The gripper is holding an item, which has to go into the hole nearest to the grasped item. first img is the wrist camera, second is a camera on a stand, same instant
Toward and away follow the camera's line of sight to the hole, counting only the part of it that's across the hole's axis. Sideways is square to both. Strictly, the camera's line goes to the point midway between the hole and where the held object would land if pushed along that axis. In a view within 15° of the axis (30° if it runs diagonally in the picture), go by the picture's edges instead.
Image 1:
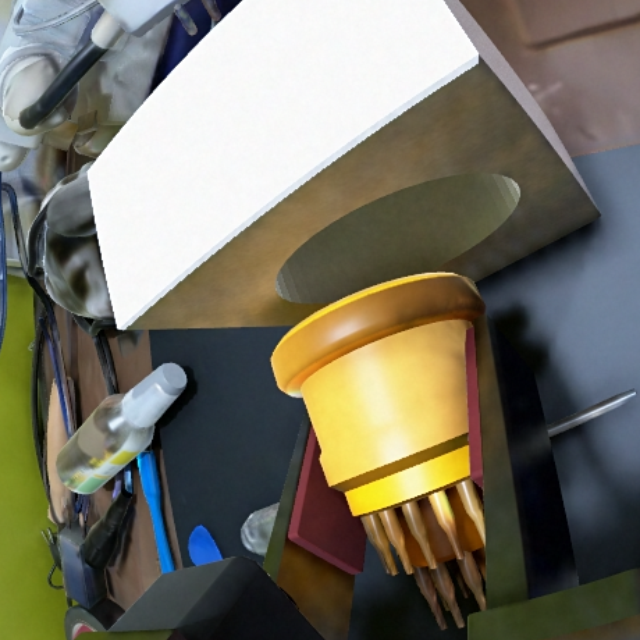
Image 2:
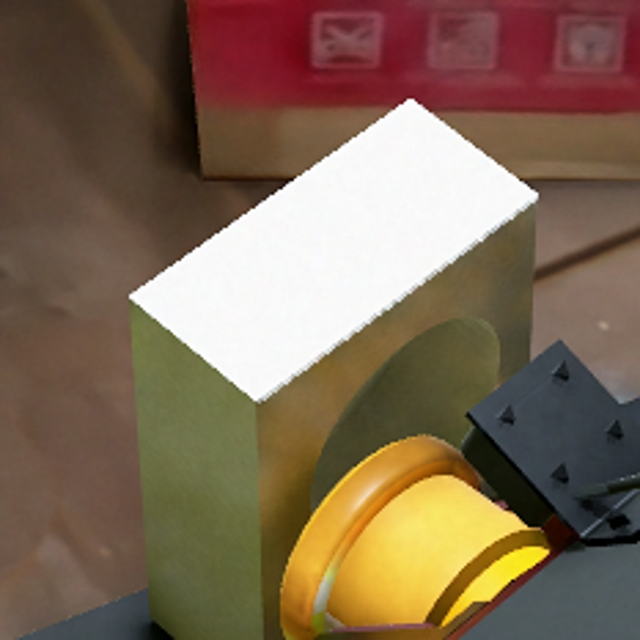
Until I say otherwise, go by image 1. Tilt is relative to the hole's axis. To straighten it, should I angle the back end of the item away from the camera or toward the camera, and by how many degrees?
Away from the camera, 3.9 degrees

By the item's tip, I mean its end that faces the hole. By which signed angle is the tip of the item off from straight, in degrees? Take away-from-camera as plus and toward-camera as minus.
+3.9°

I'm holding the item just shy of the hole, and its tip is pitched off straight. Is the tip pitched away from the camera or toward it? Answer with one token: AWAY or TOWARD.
AWAY

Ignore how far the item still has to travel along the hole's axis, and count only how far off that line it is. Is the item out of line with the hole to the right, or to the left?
left

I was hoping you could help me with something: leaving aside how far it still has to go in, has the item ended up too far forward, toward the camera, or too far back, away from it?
back

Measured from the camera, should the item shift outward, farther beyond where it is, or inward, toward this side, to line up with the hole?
Inward
